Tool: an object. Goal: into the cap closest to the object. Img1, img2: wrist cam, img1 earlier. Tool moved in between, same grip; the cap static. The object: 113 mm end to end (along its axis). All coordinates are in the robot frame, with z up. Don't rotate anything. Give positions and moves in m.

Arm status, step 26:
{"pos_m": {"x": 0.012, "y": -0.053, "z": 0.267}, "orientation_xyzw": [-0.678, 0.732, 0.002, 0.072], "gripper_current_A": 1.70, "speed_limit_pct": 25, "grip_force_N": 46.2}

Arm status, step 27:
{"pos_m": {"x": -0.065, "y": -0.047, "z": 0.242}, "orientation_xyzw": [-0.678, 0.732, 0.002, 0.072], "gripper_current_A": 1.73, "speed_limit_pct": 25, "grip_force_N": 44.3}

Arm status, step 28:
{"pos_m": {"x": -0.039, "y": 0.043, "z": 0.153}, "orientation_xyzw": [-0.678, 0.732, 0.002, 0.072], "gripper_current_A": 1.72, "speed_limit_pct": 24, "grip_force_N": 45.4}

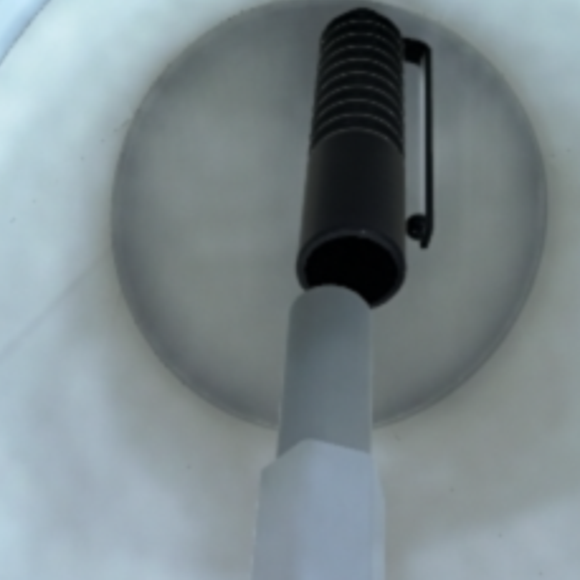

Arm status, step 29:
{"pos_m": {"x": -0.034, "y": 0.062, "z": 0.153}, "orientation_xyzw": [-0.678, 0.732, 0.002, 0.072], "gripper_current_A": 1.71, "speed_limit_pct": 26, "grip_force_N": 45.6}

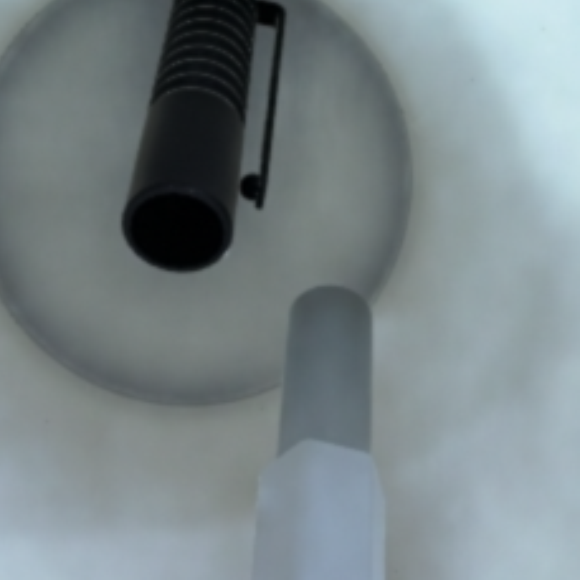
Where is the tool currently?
{"x": -0.034, "y": 0.062, "z": 0.153}
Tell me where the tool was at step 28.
{"x": -0.039, "y": 0.043, "z": 0.153}
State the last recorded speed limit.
26%
